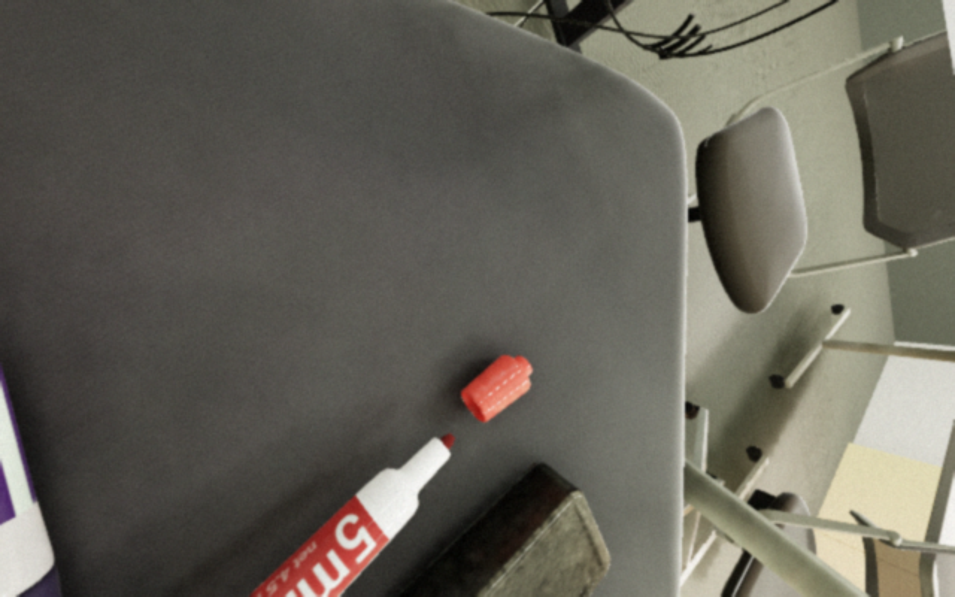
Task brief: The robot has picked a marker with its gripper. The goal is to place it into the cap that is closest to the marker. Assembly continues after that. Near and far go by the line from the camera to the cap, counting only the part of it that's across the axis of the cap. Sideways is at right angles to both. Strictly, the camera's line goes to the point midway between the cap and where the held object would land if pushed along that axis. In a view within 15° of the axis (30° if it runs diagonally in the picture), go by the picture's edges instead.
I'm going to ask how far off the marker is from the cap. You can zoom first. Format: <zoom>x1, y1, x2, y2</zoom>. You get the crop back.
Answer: <zoom>340, 340, 520, 520</zoom>
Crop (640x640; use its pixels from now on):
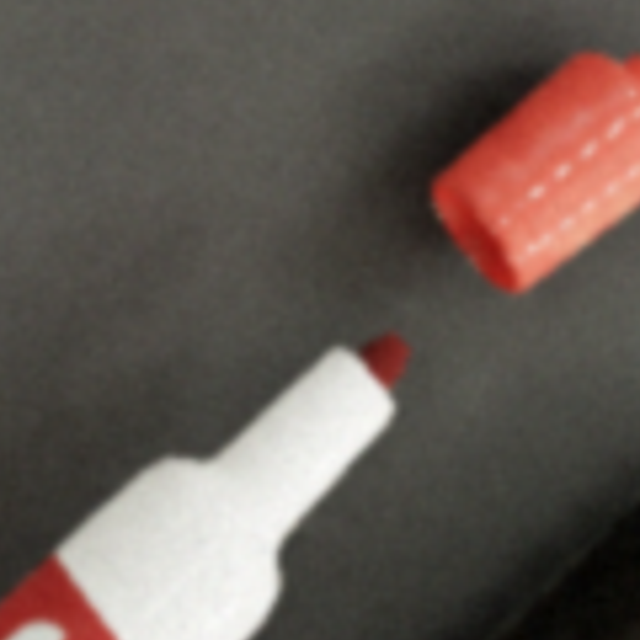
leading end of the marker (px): [401, 342]
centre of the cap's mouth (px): [474, 237]
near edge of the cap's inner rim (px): [486, 226]
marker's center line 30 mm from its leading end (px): [163, 584]
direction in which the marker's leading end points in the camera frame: [0.68, -0.54, 0.50]
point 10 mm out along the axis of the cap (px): [404, 295]
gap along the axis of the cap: 14.4 mm
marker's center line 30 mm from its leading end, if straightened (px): [144, 558]
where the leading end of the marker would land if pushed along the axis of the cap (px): [507, 253]
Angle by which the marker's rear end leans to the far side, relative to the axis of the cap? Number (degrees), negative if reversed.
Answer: -2.8
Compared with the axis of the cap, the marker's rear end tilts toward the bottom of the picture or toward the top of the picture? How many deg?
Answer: down, 5.3 deg
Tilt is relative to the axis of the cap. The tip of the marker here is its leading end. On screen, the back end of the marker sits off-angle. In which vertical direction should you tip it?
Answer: Up
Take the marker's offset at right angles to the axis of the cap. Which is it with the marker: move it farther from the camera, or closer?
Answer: Move it farther from the camera, 6.7 mm.
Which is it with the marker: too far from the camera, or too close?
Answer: Too close to the camera, 6.7 mm.
